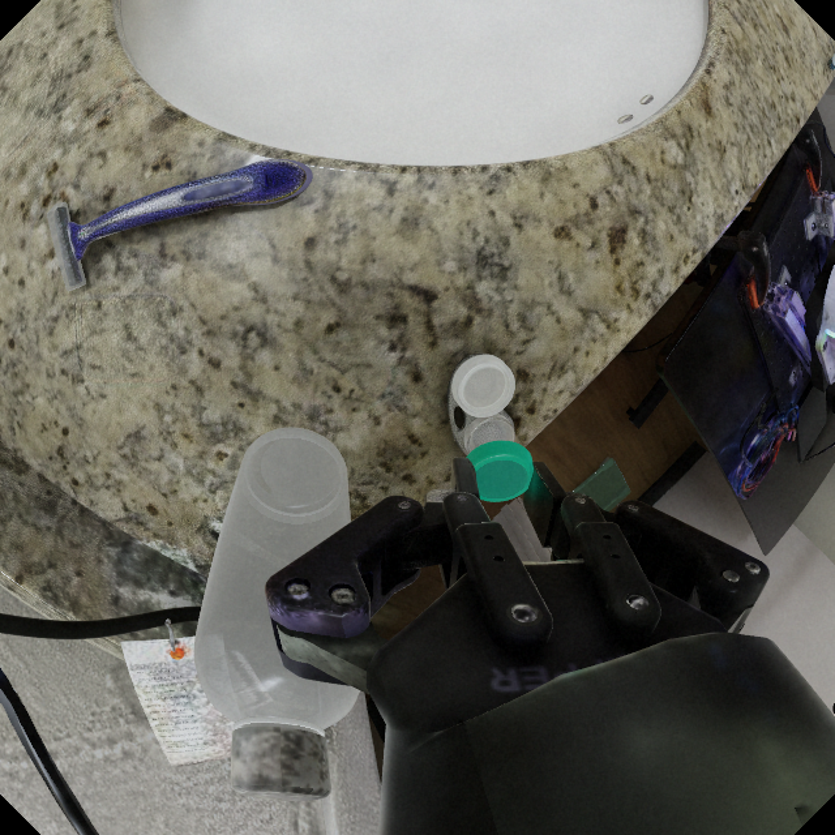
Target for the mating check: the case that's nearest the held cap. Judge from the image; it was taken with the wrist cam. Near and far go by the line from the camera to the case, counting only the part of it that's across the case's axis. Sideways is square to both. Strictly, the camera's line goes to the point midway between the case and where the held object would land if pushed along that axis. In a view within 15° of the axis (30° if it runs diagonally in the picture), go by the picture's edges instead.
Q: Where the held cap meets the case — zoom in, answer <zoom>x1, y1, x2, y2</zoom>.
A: <zoom>340, 340, 520, 520</zoom>
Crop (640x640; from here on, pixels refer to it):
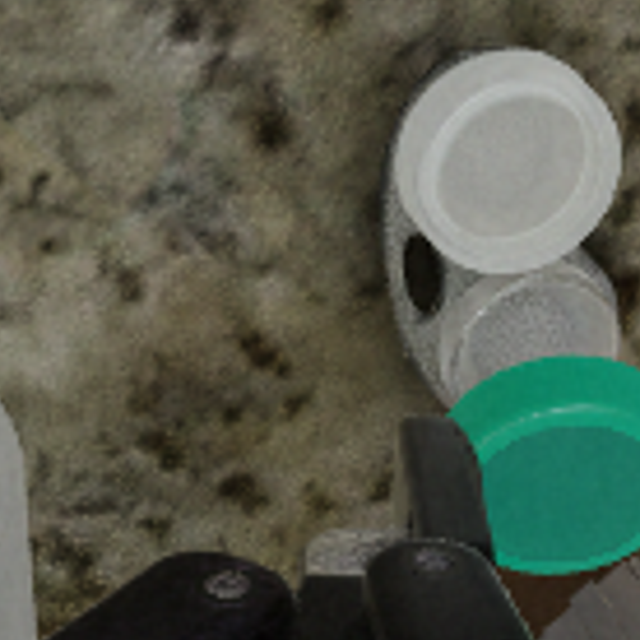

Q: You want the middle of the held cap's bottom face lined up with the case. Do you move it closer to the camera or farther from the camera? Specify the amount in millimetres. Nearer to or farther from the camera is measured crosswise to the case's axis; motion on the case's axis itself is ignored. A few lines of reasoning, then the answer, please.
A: Leading end at (558, 447), case at (536, 357)
Gap along the axis ≈ 34.3 mm
Pushed straight on, it lands at (470, 312)
Its miss has a component of 74.7 px closer to the camera
Scale that way ≈ 5.38 px/mm
Offset = 74.7 / 5.38 = 13.9 mm
Final answer: 13.9 mm farther

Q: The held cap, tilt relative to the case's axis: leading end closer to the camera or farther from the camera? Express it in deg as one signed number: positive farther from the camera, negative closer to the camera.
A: 0

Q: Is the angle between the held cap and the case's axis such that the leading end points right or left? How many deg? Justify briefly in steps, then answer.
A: Leading end at (558, 447)
10 mm back along its center line: (568, 506)
If it were straight, that would be at (589, 494)
The difference has a component of 24.6 px left
At about 8.41 px/mm, that's 24.6 / 8.41 = 2.9 mm
Its rear end leans asin(2.9 / 10) = 17° that way, so its leading end points right
Final answer: 17 degrees right

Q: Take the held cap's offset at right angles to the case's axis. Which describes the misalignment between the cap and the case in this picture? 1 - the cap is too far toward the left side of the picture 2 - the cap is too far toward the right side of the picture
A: 1

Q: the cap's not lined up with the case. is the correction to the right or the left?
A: to the right

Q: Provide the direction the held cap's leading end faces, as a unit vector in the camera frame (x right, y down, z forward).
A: [0.04, -0.62, 0.79]
